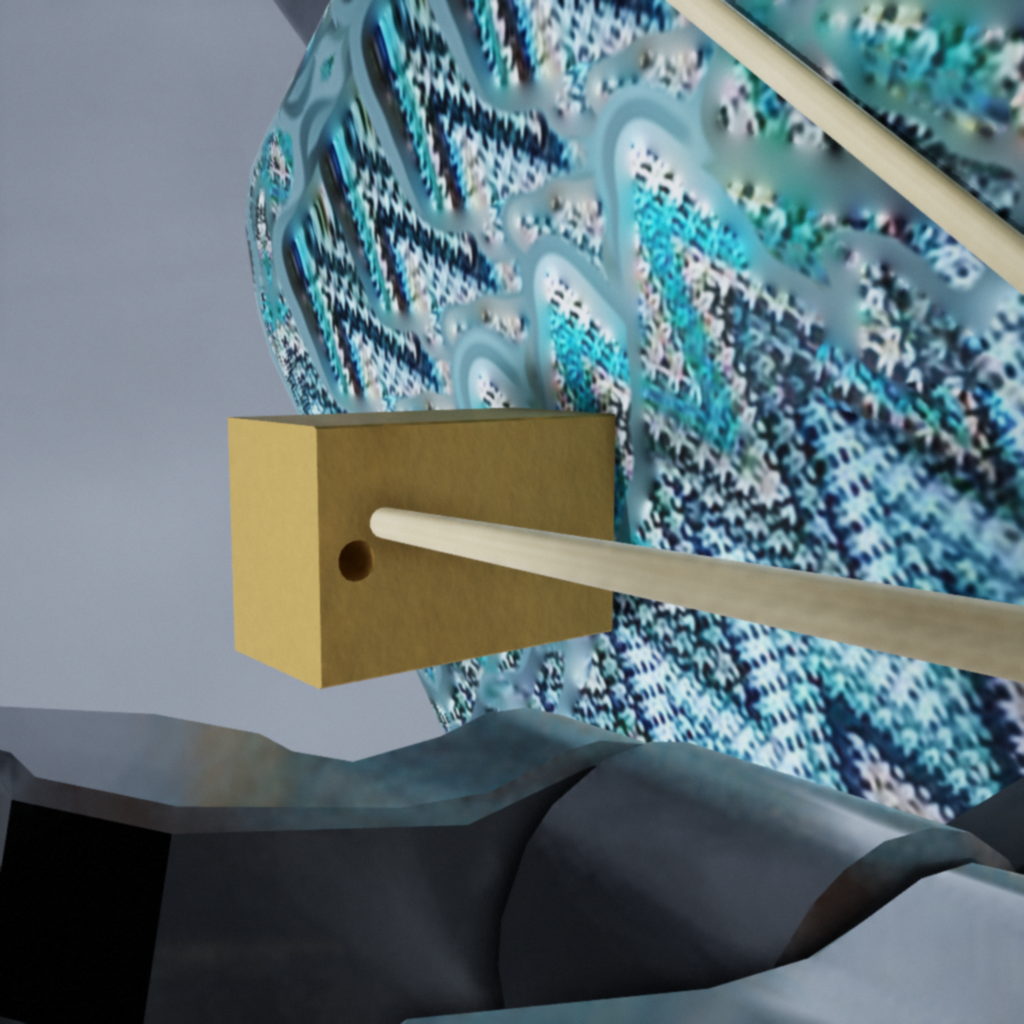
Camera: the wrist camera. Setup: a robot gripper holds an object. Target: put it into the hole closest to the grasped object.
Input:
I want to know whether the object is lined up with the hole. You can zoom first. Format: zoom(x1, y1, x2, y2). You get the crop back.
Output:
zoom(280, 400, 510, 630)
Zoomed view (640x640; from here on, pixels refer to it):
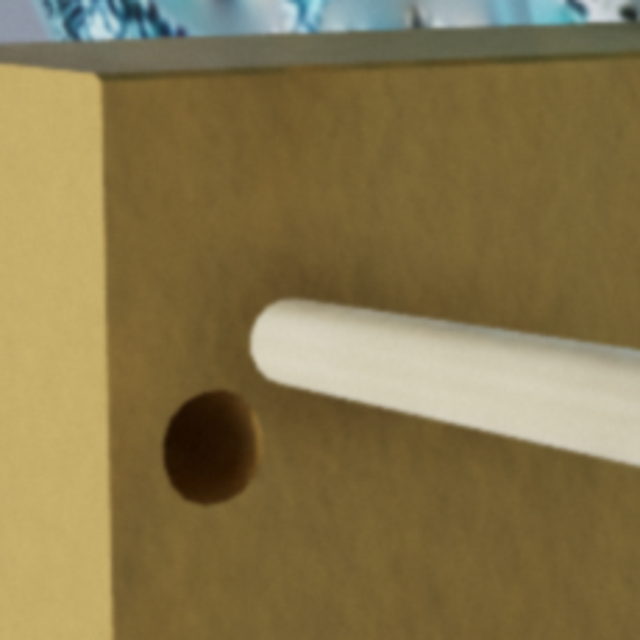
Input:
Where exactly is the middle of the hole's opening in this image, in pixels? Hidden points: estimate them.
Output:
(213, 447)
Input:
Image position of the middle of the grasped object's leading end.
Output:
(284, 340)
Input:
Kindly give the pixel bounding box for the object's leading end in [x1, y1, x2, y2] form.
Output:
[245, 298, 323, 382]
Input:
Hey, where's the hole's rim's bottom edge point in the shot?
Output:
(199, 504)
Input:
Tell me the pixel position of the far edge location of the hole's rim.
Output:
(261, 458)
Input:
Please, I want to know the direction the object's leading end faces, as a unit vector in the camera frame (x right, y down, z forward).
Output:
[-0.50, -0.07, 0.86]
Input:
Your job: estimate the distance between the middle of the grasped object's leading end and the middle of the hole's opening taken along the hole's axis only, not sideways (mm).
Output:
10 mm
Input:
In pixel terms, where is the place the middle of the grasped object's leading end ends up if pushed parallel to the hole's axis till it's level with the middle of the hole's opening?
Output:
(213, 325)
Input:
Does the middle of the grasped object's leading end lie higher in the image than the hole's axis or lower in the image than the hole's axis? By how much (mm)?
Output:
higher, 9 mm
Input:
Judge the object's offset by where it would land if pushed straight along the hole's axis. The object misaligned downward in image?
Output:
No
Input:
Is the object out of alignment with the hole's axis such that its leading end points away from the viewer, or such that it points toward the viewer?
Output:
away
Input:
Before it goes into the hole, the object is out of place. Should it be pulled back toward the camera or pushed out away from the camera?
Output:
Pushed out
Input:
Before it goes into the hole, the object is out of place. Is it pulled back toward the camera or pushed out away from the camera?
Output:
Pulled back
